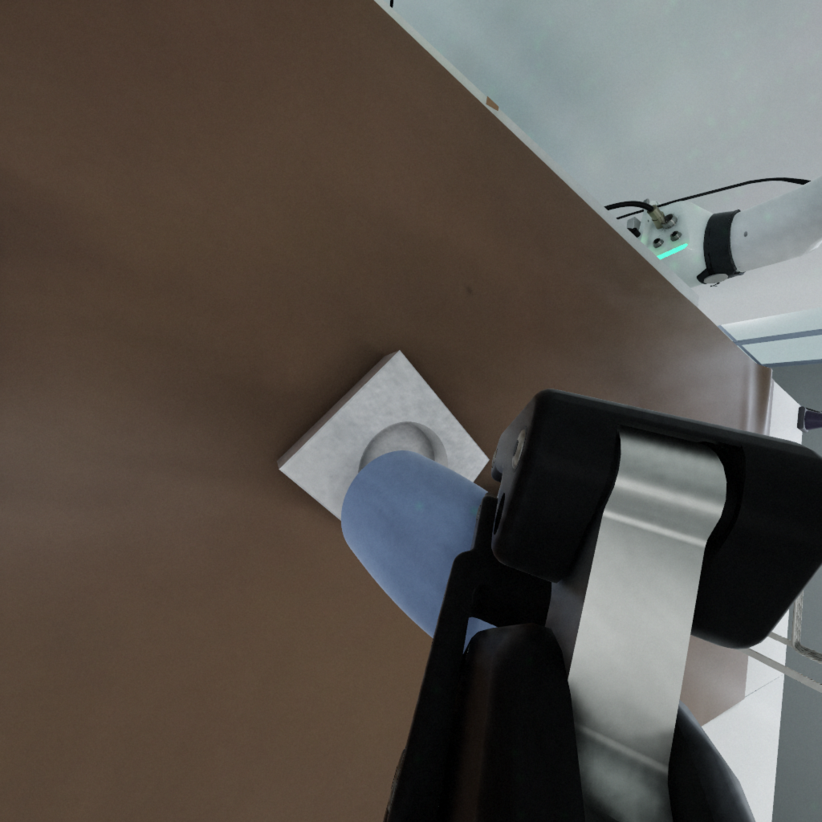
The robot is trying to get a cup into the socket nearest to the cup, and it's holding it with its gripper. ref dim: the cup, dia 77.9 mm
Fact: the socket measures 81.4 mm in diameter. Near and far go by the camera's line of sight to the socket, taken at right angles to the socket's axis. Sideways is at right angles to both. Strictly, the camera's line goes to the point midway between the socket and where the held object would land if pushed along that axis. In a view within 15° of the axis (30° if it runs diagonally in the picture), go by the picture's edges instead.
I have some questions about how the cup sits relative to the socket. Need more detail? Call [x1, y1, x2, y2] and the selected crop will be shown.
[270, 330, 560, 620]
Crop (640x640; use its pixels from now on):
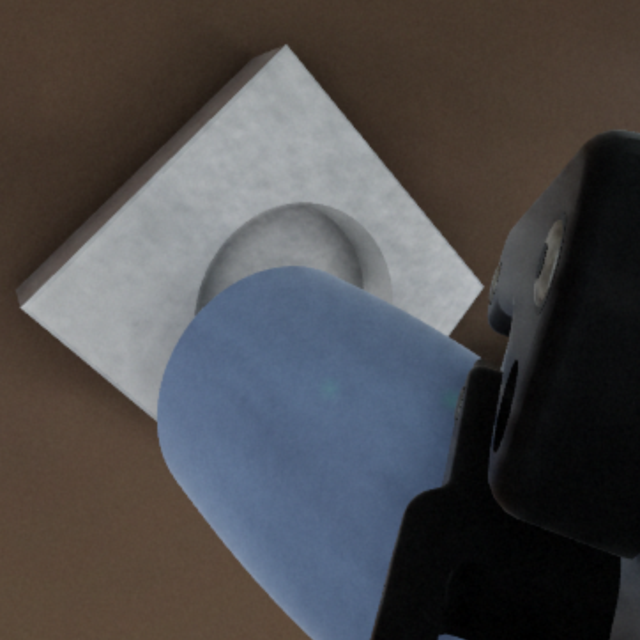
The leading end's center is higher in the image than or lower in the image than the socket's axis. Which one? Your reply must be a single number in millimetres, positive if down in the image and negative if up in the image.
25.3
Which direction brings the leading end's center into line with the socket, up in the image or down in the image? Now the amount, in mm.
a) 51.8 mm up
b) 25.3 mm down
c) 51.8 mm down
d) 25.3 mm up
d
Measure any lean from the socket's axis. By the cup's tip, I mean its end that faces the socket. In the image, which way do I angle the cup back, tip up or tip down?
Tip down
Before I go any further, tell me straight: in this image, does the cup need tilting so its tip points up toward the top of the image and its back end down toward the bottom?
No
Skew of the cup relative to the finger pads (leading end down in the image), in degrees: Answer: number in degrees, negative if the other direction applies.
3
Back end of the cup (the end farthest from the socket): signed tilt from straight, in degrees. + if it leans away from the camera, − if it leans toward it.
5°
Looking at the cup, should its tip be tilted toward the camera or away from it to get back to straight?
away
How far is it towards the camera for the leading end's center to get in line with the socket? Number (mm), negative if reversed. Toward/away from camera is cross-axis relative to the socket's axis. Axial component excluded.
-10.8
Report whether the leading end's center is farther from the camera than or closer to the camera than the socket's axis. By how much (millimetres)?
closer, 10.8 mm
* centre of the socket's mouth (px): [301, 312]
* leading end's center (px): [278, 389]
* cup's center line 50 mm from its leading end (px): [373, 465]
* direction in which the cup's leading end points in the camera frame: [-0.51, -0.09, 0.86]
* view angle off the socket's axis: 29 deg
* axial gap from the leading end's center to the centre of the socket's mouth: 30.2 mm
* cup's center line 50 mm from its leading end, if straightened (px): [364, 451]
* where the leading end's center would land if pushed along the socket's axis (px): [243, 363]
